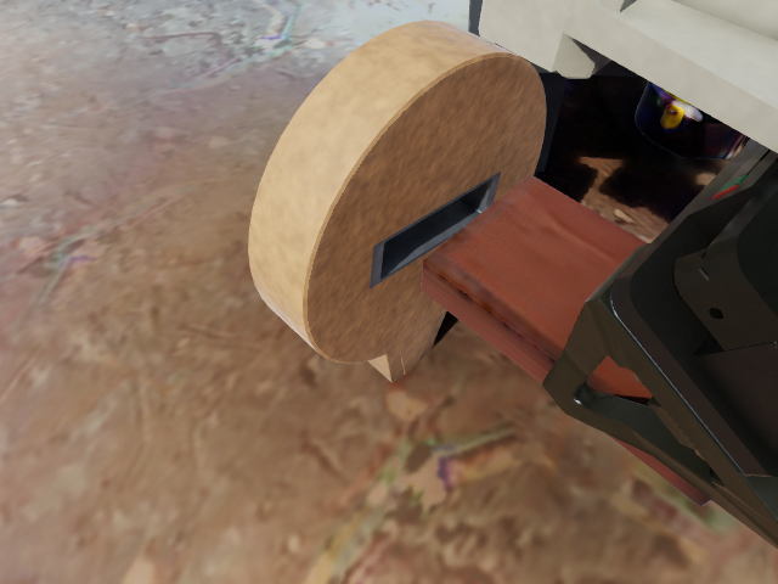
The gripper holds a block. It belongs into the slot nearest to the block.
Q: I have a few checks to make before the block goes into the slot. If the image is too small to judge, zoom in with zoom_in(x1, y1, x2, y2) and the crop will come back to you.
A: zoom_in(300, 90, 630, 420)
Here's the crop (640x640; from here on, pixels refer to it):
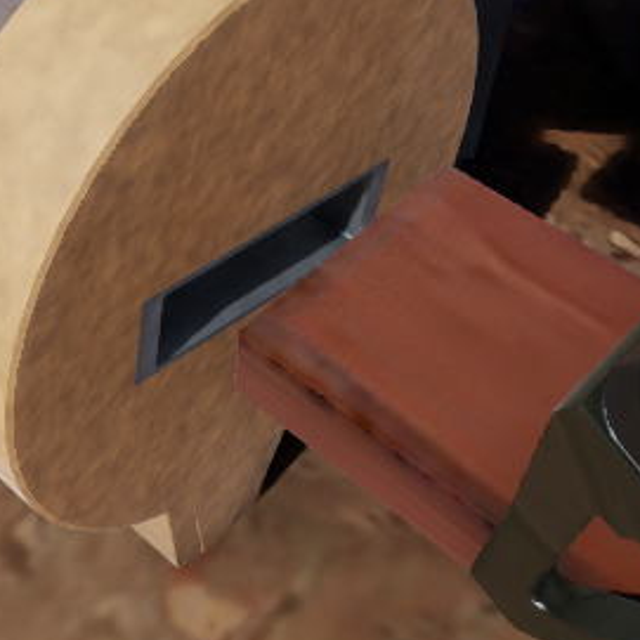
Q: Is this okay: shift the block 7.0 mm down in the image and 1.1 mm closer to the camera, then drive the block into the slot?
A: Not yet. Turn the block 10° clockwise, as seen from its rear end. Then make that move, and guide it straight in.
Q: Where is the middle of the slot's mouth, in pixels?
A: (269, 266)
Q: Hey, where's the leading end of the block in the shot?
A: (342, 272)
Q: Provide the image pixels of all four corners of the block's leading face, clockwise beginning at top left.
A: (235, 331), (445, 160), (432, 223), (233, 390)
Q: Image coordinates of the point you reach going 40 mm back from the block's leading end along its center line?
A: (510, 385)
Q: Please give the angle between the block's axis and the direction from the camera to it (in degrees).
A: 67°
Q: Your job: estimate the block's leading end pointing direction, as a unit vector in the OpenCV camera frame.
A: [-0.70, -0.56, 0.43]
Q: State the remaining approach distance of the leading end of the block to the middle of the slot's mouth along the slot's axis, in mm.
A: 13.6 mm
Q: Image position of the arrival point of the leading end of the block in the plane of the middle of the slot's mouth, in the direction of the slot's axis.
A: (290, 238)
